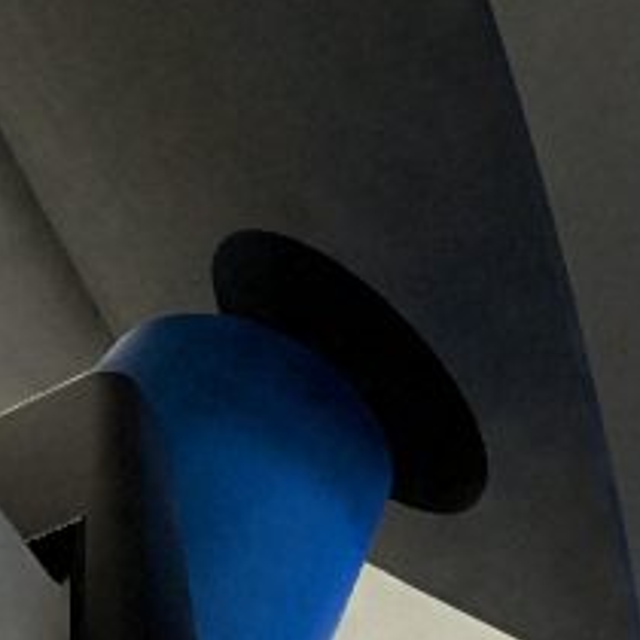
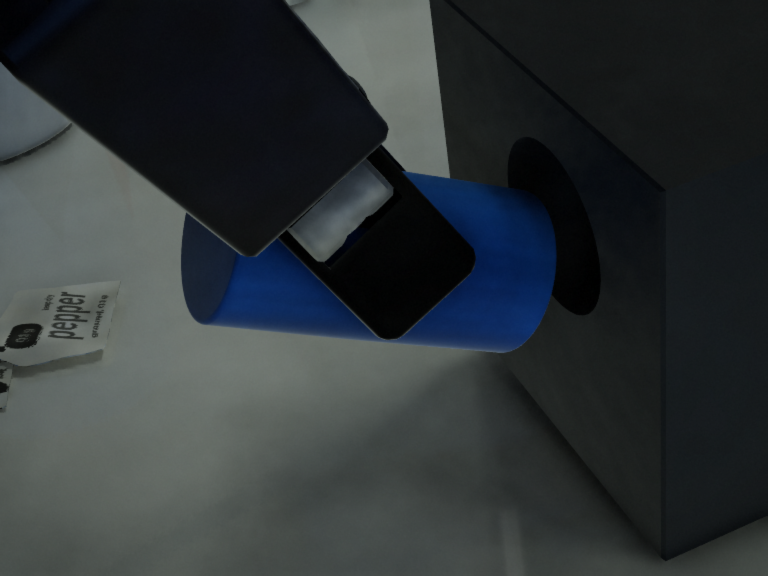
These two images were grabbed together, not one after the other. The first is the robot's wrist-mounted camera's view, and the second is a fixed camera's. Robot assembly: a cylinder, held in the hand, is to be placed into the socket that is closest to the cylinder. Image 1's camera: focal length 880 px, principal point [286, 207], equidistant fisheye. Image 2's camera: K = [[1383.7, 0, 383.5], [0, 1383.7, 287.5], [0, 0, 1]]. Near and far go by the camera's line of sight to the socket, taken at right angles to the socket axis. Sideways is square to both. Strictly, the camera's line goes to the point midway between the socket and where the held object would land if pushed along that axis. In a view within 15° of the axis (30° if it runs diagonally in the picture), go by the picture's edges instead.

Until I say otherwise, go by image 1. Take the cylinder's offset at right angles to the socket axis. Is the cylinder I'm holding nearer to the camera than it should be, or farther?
It's farther than it should be.

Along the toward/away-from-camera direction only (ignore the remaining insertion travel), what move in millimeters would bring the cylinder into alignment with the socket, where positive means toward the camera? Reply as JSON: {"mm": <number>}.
{"mm": 5}

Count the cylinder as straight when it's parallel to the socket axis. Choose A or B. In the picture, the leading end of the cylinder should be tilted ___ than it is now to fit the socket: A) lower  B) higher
A

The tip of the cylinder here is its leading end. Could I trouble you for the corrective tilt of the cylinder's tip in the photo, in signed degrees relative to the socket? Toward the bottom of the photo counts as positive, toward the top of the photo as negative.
+13.1°

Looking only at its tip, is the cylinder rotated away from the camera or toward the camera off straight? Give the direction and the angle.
Away from the camera, 25.2°

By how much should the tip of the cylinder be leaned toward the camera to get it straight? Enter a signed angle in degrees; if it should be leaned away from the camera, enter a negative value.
25.2°

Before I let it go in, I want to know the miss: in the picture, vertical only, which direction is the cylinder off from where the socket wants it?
Up

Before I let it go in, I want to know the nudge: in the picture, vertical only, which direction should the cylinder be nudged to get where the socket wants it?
Down
